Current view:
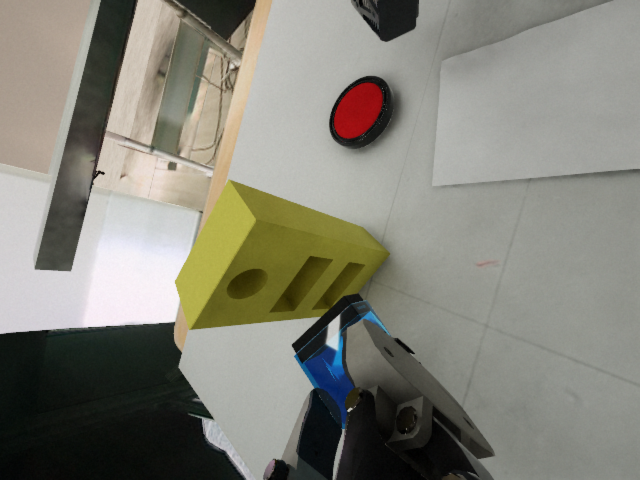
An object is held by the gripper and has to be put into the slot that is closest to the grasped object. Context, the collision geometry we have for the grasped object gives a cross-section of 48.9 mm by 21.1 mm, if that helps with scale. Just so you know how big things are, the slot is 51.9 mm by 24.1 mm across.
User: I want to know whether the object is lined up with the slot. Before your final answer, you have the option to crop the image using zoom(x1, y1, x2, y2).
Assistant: zoom(200, 160, 410, 370)
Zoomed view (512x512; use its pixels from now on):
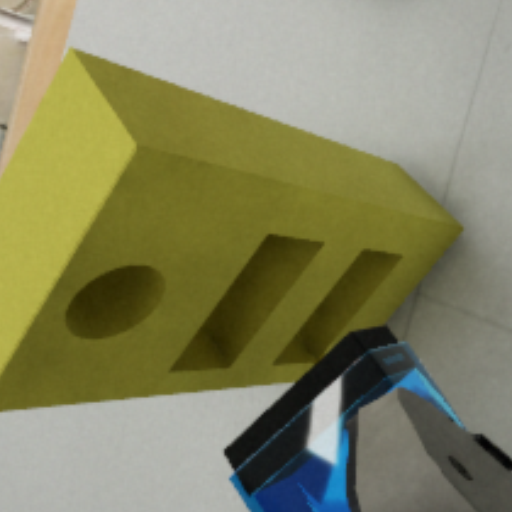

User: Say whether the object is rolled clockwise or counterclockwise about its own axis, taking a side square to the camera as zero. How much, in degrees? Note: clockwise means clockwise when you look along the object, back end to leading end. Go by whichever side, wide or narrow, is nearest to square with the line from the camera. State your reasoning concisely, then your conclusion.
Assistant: Across its leading end, its midline runs from [243, 441] to [368, 325]
Square to the camera, that would run from [220, 444] to [380, 329]
So it's rolled about 32° counterclockwise
Answer: counterclockwise, 32°

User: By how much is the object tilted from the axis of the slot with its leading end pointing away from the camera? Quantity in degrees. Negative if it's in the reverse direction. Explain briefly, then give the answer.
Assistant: If it were straight, the object would be seen about 68° from end-on
It's seen about 78° from end-on
Its back end leans 78 - 68 = 10° away from the camera, so its leading end points toward the camera
Answer: -10

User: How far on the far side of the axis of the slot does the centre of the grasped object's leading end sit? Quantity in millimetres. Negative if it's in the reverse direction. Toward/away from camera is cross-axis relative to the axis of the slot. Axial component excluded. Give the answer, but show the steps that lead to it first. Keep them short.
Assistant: Leading end at [302, 386], slot at [246, 307]
Gap along the axis ≈ 32.9 mm
Pushed straight in, it lands at [236, 289]
Its miss has a component of 21.1 px toward the camera
Scale that way ≈ 1.87 px/mm
Offset = 21.1 / 1.87 = 11.3 mm
Answer: -11.3

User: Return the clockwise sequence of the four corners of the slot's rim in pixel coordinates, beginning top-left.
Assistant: [268, 233], [325, 242], [229, 368], [167, 372]

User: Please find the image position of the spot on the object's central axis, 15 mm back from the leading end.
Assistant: [338, 441]

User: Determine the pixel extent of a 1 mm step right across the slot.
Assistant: 3.6

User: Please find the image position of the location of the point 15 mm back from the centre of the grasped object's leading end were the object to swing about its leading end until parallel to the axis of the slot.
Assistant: [338, 438]
